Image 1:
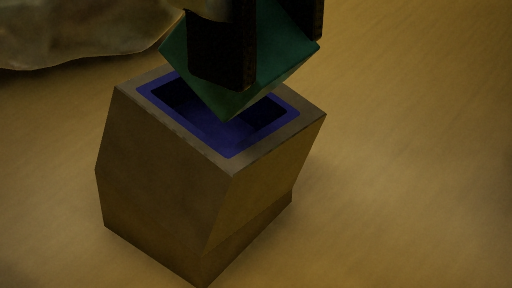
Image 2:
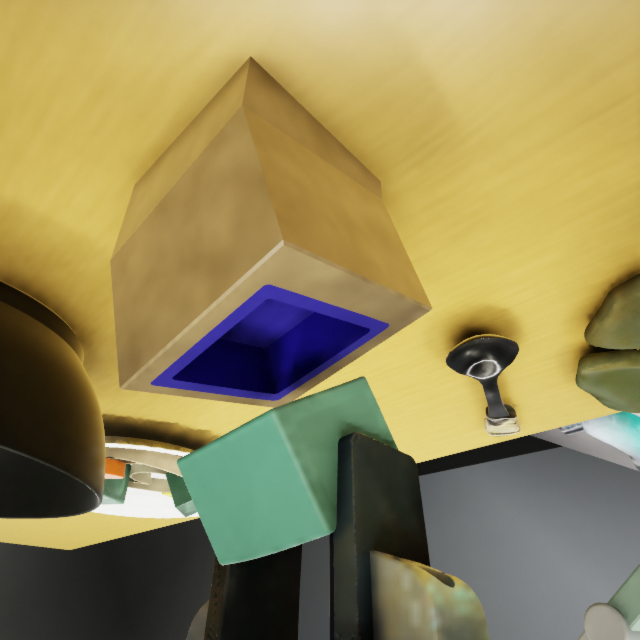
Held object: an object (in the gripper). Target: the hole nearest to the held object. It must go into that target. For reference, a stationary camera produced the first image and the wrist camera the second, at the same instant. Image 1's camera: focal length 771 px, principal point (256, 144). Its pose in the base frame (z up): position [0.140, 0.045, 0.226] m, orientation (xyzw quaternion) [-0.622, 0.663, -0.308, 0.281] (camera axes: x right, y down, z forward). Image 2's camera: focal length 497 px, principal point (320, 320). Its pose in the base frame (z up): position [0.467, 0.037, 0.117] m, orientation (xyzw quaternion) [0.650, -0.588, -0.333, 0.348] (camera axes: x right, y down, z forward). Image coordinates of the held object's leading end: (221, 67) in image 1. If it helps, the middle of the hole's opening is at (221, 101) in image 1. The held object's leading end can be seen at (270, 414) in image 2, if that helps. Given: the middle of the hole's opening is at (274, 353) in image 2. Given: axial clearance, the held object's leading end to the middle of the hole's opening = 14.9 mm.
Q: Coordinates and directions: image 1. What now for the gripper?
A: Swing the object's rear end 16 deg left and 15 deg farther from the camera, pivoting on its leading end. Twist it 3 deg clockwise, as seen from its rear end. Shift the object 0.0038 m right and 0.0019 m farther from the camera. Then guide it straight in.

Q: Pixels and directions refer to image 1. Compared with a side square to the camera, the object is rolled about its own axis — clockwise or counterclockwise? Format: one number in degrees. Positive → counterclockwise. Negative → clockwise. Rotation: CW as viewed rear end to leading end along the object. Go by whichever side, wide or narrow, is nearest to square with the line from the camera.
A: -11
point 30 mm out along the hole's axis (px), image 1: (245, 32)
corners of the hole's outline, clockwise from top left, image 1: (149, 91), (216, 59), (288, 111), (226, 150)
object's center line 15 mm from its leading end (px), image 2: (297, 474)
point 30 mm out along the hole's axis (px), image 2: (304, 471)
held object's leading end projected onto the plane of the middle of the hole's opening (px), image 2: (257, 359)
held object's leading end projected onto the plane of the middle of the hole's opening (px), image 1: (209, 101)
